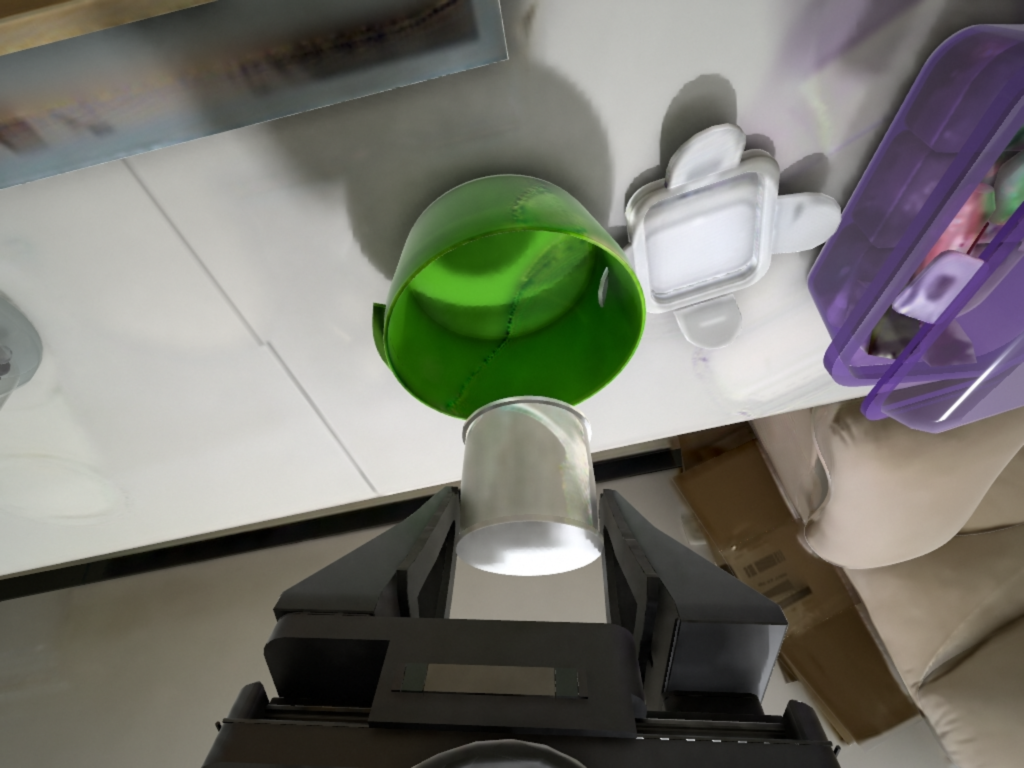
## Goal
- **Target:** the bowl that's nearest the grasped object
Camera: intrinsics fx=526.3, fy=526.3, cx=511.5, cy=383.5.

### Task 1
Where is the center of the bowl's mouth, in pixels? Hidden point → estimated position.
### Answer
(517, 343)
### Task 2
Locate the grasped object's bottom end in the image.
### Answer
(526, 433)
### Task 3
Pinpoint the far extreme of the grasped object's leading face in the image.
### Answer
(533, 465)
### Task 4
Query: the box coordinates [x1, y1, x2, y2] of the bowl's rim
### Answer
[387, 231, 642, 421]
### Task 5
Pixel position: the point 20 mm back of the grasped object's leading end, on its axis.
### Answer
(527, 480)
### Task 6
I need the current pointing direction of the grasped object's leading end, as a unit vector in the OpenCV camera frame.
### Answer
[0.00, -0.79, 0.62]
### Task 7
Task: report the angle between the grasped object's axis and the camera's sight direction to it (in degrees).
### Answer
57
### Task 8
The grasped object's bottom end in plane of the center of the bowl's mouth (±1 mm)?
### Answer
no
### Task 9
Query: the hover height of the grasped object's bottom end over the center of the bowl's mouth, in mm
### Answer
25
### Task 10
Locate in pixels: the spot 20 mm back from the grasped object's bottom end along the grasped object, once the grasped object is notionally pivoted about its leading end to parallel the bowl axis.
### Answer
(534, 478)
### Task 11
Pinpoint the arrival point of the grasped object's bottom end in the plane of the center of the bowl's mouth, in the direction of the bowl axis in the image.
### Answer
(517, 384)
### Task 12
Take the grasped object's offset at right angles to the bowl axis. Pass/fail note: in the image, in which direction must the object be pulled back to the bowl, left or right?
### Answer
Right
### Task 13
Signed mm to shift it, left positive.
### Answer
-3 mm
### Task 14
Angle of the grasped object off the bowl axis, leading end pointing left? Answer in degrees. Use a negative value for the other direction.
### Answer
-8
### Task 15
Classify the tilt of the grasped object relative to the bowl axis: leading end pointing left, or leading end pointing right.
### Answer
right
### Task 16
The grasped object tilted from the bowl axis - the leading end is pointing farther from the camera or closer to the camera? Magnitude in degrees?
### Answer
3° closer
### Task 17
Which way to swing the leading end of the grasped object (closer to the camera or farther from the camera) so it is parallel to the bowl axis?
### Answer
farther
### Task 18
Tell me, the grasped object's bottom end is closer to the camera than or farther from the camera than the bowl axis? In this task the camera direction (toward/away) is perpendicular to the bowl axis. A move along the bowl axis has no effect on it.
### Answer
farther
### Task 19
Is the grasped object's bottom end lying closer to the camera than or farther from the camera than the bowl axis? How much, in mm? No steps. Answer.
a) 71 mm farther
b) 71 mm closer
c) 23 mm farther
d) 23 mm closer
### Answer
c
